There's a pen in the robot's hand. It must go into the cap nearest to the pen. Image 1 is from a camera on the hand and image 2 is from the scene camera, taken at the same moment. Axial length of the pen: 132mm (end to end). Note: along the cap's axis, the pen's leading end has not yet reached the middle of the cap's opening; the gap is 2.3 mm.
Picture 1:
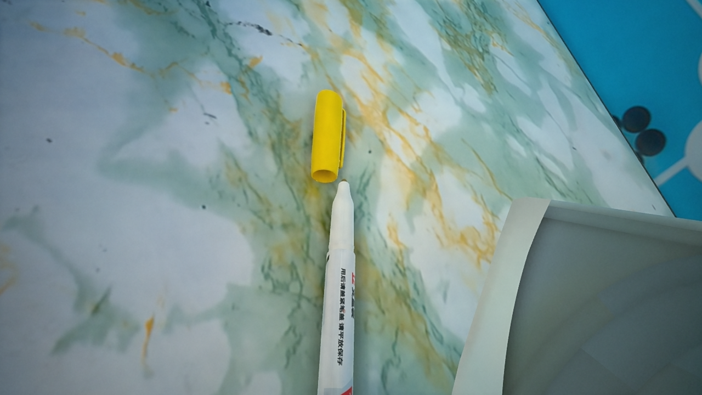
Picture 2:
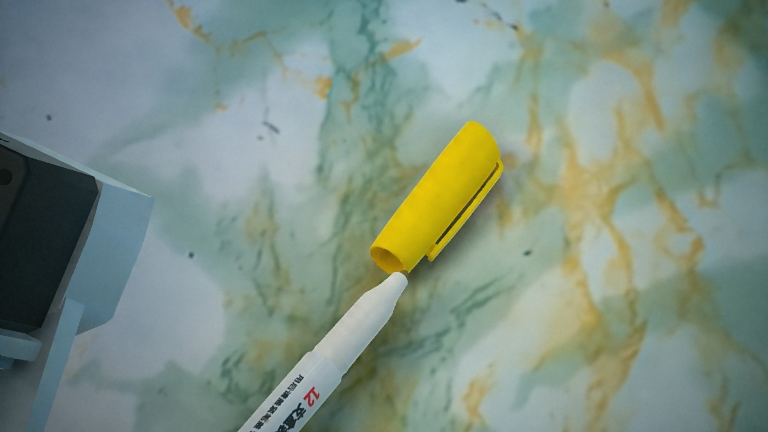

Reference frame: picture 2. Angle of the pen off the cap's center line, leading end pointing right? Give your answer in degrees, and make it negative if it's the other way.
2
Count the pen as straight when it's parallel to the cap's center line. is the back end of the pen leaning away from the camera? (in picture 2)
no
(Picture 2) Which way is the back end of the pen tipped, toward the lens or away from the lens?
Toward the lens
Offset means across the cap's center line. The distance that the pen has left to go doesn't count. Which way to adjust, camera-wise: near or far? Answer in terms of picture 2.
Far.
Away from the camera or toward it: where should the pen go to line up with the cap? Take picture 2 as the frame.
Away from it
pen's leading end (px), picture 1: [344, 179]
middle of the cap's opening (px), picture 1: [324, 176]
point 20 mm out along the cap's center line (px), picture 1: [321, 220]
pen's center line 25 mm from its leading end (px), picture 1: [341, 235]
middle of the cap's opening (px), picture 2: [388, 261]
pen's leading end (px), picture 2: [406, 271]
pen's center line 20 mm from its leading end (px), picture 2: [356, 329]
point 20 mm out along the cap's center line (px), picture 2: [339, 323]
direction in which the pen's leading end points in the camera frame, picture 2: [0.57, -0.65, 0.50]
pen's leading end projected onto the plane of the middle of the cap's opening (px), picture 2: [412, 264]
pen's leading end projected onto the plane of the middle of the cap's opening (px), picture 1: [344, 174]
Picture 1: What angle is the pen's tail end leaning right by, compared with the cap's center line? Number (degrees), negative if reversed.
0
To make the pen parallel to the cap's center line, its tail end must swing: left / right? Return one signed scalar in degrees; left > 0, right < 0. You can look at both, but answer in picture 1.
0
